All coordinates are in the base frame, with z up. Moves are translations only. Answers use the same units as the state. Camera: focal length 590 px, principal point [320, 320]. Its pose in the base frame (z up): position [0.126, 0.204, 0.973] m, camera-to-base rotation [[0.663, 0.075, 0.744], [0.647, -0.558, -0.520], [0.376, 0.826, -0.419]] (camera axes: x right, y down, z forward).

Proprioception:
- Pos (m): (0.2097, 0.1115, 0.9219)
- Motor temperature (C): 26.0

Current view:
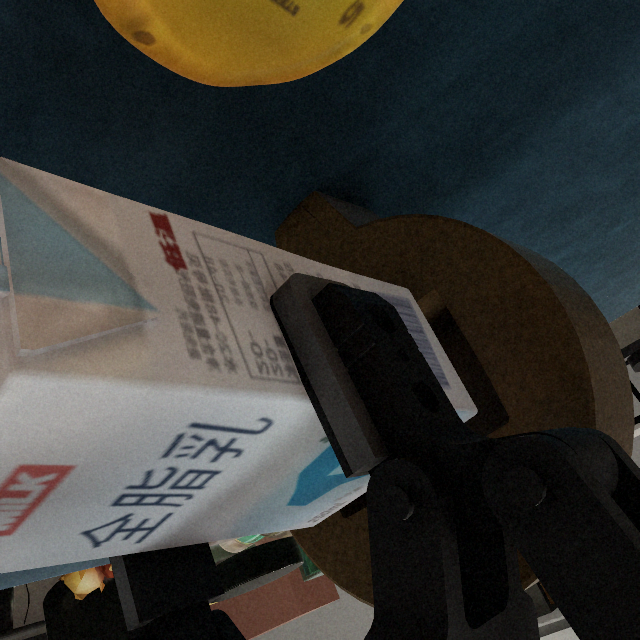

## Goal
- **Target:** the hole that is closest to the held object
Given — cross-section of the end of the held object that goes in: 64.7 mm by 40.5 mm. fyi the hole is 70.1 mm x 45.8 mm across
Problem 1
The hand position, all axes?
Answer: (0.2097, 0.1115, 0.9219)
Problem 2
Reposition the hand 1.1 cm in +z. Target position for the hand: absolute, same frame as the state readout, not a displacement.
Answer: (0.2097, 0.1115, 0.9329)
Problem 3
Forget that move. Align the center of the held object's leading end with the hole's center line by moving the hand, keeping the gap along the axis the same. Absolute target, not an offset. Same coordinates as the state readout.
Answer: (0.2097, 0.1059, 0.9191)
